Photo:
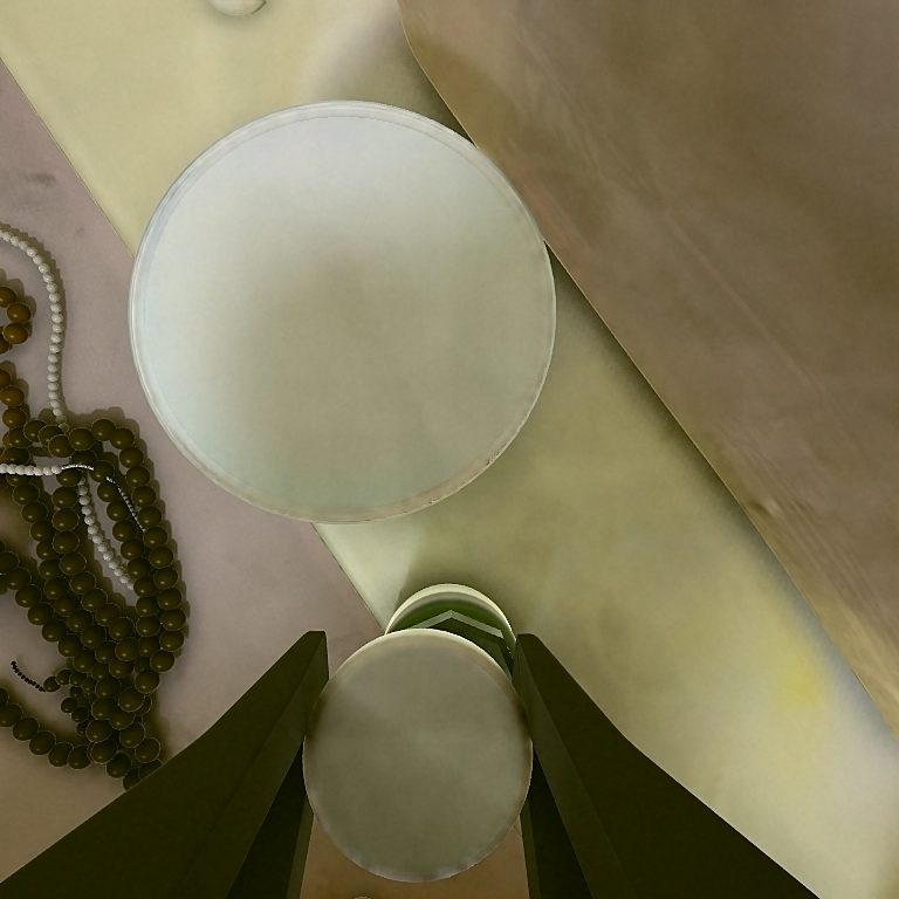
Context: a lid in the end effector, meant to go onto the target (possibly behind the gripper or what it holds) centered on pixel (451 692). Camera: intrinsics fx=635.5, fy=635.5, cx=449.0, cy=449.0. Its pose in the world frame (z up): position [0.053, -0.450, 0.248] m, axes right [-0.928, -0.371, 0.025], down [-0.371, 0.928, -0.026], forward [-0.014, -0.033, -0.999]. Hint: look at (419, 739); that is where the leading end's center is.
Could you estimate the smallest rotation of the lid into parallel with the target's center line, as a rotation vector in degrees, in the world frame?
[-9, -4, 0]
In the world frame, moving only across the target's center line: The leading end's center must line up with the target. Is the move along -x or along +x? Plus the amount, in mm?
-x, 5.2 mm
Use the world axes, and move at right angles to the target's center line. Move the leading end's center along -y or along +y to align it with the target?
-y
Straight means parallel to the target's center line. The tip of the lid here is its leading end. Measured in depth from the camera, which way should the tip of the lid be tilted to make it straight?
Toward the camera
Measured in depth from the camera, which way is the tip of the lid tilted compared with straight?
Away from the camera
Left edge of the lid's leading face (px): (311, 742)
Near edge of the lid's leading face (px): (418, 628)
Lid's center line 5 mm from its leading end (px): (418, 748)
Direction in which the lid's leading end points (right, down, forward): [-0.02, 0.19, 0.98]
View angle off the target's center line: 19.5°
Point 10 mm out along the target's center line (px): (453, 713)
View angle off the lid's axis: 13.8°
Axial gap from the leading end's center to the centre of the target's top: 21.1 mm
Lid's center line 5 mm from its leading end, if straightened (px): (418, 754)
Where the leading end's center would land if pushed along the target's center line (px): (422, 690)
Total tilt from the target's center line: 9.3°
